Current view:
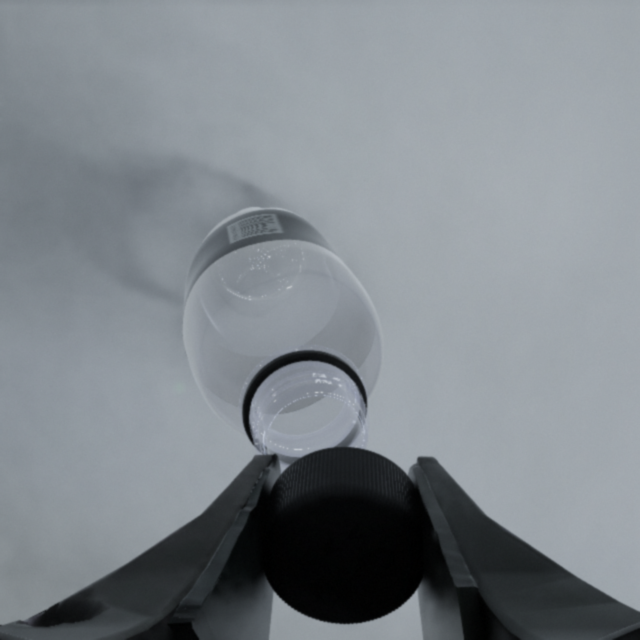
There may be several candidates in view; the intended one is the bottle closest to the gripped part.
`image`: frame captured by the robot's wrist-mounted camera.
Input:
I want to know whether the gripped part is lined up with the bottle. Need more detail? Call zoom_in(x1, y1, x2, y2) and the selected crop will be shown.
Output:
zoom_in(150, 320, 450, 620)
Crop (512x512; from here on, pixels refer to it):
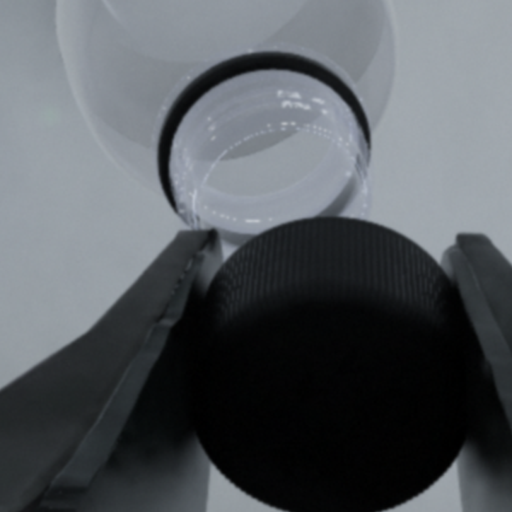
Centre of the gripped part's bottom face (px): (331, 329)
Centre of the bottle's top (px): (282, 206)
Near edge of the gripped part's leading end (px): (297, 218)
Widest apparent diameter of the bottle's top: 189 px
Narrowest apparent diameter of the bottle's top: 162 px
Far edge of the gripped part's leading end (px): (363, 433)
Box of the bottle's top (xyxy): [188, 121, 373, 286]
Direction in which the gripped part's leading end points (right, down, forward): [0.04, -0.35, 0.94]
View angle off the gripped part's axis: 36°
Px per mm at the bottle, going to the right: 7.6
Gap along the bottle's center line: 23.6 mm
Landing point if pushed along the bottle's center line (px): (295, 222)
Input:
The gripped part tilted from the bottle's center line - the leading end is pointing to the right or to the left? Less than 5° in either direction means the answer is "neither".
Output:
Right
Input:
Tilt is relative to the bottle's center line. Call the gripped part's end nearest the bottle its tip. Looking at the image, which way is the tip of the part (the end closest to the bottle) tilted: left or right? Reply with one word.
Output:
right
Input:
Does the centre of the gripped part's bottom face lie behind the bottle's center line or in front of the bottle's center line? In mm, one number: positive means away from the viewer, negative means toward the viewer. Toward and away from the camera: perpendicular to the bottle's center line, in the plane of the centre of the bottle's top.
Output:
3.0
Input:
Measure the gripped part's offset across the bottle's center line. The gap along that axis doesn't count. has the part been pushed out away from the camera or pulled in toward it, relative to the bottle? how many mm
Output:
pushed out away from the camera, 3.0 mm
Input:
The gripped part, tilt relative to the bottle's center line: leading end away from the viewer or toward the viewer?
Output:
Away
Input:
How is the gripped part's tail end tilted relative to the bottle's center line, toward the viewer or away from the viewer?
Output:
Toward
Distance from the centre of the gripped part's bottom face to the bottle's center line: 3.2 mm
